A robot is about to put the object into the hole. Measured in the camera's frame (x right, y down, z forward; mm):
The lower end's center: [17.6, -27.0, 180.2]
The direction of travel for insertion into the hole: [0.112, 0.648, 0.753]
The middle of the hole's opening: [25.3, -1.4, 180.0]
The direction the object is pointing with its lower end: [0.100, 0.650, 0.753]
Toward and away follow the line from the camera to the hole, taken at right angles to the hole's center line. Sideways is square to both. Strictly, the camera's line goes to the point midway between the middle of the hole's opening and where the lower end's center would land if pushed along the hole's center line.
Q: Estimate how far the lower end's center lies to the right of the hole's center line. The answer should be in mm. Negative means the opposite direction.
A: -6.8

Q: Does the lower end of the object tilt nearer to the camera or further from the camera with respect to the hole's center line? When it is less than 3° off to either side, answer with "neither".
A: neither

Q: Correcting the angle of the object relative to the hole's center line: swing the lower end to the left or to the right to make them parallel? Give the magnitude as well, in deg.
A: right, 1°

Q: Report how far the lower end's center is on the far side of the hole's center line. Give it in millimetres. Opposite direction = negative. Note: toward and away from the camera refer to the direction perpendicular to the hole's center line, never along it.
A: 19.3
